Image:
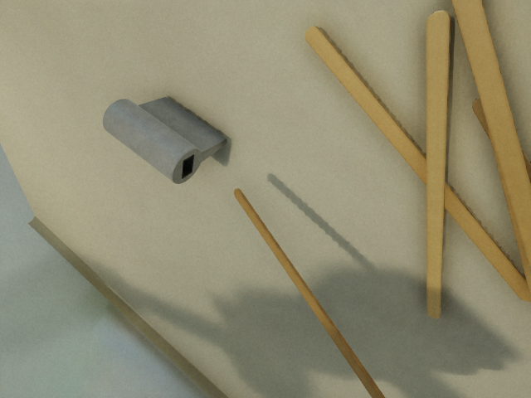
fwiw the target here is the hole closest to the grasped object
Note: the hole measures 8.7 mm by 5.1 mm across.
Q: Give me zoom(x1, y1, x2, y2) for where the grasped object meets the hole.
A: zoom(140, 110, 300, 270)
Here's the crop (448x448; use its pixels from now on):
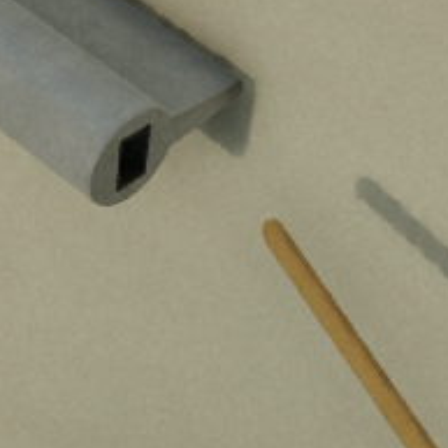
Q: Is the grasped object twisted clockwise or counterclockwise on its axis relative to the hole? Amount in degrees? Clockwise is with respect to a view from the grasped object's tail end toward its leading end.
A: Unclear from this view: somewhere between 8° clockwise and 24° counterclockwise. I'd look again from closer, or from another side.
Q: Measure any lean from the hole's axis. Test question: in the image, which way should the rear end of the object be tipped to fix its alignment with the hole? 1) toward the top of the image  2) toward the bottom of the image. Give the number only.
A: 1
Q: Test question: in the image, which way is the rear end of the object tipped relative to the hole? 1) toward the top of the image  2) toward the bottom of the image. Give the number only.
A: 2
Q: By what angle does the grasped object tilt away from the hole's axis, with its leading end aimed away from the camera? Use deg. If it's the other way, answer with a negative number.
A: 6
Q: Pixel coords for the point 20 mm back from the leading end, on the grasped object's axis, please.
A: (345, 337)
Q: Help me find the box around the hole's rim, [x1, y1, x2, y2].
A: [118, 128, 148, 187]
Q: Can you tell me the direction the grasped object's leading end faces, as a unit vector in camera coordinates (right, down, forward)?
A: [-0.55, -0.77, 0.32]
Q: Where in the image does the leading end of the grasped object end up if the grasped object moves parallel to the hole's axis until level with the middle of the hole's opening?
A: (148, 136)
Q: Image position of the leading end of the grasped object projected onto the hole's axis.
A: (250, 245)
